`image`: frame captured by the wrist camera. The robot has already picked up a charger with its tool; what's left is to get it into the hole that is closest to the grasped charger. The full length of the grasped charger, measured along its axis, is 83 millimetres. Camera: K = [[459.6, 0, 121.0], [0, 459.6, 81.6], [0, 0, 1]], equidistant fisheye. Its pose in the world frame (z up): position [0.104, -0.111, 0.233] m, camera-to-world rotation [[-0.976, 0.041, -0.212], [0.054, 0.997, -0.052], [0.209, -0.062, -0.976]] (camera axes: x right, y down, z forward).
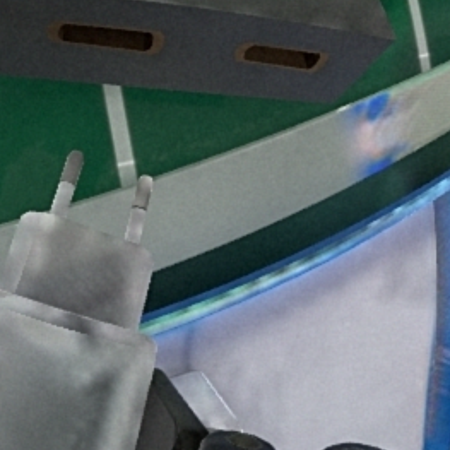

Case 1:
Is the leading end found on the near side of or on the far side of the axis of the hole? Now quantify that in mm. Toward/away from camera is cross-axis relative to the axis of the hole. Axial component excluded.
far side, 6.6 mm
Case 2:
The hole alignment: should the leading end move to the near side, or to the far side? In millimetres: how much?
near side, 6.6 mm
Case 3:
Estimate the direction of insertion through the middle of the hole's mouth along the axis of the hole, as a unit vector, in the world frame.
[-0.13, -0.87, -0.48]
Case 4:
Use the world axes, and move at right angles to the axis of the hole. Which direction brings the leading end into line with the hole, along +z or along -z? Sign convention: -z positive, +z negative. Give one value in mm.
-5.4
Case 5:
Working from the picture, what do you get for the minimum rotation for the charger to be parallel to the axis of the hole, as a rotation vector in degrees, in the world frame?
[0, -7, 13]
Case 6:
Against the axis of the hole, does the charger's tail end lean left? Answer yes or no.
yes
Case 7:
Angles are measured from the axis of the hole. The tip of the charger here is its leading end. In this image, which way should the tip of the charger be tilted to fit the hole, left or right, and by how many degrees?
Left, 15 degrees
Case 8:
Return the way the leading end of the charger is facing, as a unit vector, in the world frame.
[-0.39, -0.80, -0.45]
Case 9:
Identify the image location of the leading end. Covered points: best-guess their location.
(112, 164)
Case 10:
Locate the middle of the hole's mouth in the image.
(106, 36)
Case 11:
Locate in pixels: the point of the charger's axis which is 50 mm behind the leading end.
(55, 363)
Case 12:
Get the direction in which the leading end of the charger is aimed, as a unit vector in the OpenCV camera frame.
[0.24, -0.79, 0.56]
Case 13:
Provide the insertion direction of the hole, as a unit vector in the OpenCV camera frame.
[-0.02, -0.84, 0.54]
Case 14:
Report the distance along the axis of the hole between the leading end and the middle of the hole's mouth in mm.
34.8 mm
